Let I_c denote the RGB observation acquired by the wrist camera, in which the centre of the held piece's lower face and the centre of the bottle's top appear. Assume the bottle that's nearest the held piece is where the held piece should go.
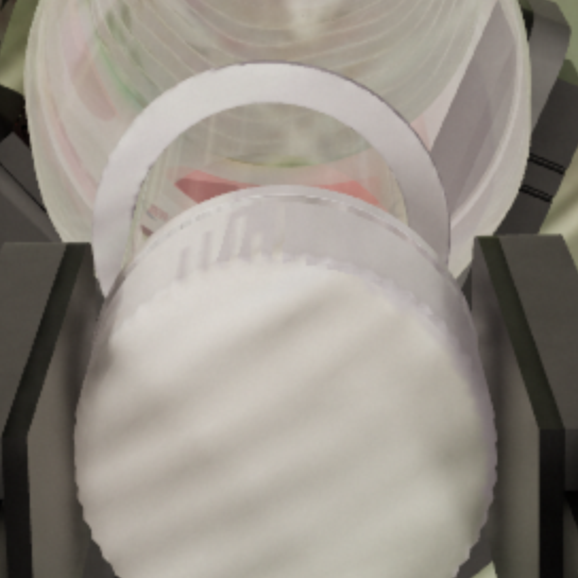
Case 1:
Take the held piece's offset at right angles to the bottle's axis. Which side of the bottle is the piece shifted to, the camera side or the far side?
The far side, 2 mm.
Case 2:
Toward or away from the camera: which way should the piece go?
Toward the camera
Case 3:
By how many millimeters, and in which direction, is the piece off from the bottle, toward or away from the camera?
2 mm away from the camera
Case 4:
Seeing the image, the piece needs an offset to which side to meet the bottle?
The left
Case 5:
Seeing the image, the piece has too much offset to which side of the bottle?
The right
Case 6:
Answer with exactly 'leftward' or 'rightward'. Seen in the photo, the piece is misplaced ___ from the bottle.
rightward
